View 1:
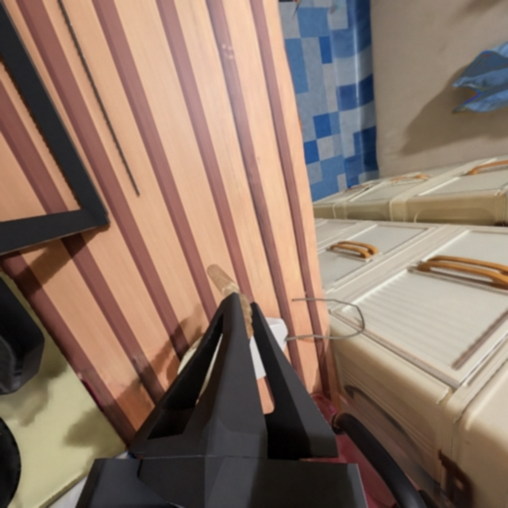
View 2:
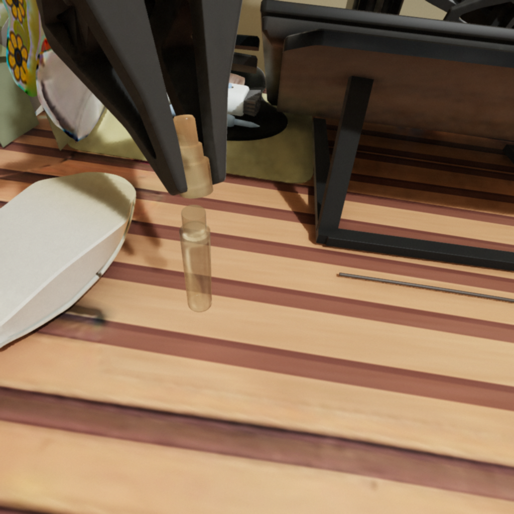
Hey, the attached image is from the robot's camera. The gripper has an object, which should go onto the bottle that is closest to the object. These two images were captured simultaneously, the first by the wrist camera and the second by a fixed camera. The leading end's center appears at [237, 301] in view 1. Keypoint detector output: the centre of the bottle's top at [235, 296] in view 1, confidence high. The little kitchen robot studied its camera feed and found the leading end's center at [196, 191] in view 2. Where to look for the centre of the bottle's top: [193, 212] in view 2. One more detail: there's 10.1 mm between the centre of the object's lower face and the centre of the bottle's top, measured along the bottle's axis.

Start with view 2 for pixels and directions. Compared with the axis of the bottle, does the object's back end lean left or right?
Left
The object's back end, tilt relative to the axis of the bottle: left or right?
Left
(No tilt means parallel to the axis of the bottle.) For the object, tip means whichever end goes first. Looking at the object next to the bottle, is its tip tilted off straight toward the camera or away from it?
Its tip is tilted off toward the camera.
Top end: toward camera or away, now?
away
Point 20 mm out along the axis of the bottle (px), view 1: [245, 309]
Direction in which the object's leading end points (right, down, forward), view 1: [-0.24, -0.43, 0.87]
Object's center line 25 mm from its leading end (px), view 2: [185, 128]
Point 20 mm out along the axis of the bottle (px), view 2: [191, 171]
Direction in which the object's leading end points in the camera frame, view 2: [0.05, 0.83, 0.55]
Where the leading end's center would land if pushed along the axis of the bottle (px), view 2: [197, 211]
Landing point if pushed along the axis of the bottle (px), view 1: [233, 296]
